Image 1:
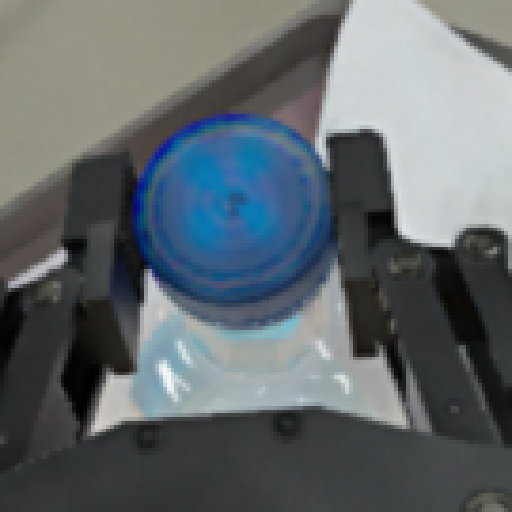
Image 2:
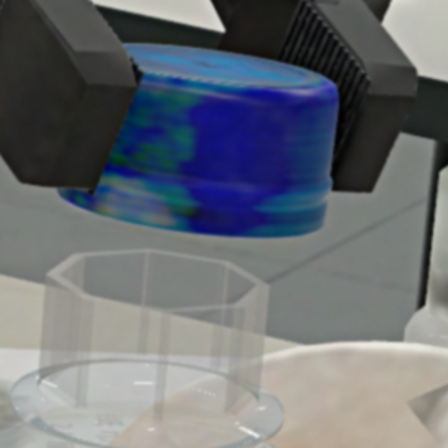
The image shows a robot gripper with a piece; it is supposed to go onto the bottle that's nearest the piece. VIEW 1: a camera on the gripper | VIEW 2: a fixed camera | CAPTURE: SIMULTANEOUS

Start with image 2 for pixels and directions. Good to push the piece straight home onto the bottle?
No. Tilt the piece's top 3 deg to the left and 5 deg nearer to the camera, pivoting on its bottom. Shift the piece 0.0030 m to the left and 0.0024 m further from the camera. Then push it straight on.
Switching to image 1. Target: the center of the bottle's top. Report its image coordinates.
[254, 278]
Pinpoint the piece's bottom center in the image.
[243, 238]
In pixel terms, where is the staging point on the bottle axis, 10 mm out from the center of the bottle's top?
[252, 258]
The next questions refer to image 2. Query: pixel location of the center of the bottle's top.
[158, 279]
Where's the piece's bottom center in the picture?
[190, 209]
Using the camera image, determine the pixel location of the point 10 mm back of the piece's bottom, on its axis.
[201, 125]
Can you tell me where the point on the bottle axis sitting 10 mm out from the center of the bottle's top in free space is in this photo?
[165, 197]
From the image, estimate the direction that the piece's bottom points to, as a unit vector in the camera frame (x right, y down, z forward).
[-0.14, 0.98, 0.15]
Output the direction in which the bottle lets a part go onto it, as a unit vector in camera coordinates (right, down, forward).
[-0.10, 0.97, 0.24]
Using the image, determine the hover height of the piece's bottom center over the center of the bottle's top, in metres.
0.0095
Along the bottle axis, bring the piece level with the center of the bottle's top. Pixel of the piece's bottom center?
[183, 287]
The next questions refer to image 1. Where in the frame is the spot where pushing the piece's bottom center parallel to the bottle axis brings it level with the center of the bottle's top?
[245, 259]
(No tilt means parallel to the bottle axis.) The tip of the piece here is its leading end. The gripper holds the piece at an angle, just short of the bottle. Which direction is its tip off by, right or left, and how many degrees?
Right, 5 degrees
